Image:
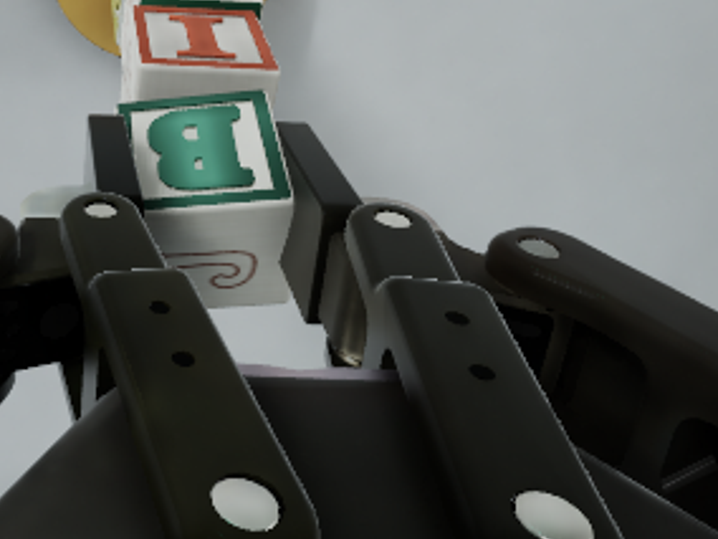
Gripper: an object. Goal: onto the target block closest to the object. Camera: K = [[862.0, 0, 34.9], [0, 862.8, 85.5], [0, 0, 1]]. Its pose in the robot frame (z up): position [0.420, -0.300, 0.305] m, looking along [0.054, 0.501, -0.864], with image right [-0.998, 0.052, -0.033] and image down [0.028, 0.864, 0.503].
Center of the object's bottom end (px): (192, 147)
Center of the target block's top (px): (200, 128)
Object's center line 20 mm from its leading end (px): (203, 220)
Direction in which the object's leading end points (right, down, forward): [0.03, -0.64, 0.77]
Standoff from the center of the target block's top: 6.8 mm
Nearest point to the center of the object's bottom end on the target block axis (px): (205, 146)
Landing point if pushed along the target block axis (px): (188, 130)
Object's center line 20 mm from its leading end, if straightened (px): (205, 207)

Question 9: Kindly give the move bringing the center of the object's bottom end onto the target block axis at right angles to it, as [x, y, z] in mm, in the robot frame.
[-2.6, -0.3, 0.0]

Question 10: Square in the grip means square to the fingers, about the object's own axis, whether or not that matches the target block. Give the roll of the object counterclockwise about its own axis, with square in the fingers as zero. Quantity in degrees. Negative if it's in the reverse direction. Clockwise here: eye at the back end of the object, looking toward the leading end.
10

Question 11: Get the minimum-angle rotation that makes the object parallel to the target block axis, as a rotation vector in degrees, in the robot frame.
[10, -1, 0]

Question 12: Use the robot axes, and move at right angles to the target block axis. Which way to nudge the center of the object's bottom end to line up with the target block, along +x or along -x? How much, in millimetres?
2.6 mm -x

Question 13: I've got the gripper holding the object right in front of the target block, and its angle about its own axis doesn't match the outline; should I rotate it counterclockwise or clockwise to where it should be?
Rotate it 11° clockwise.

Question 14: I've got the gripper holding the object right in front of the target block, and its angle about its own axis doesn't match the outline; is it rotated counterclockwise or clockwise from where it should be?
It's rotated 11° counterclockwise from where it should be.

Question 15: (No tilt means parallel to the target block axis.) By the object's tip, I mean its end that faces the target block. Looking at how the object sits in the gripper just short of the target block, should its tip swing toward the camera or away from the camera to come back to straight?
Its tip should swing 9° away from the camera.

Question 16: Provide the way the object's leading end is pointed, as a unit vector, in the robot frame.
[-0.01, -0.17, -0.99]

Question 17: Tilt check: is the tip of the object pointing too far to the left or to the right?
right

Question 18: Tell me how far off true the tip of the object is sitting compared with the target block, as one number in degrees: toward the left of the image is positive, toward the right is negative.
-3°

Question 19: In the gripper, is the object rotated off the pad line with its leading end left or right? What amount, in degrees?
0°
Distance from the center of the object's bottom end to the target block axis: 2.7 mm
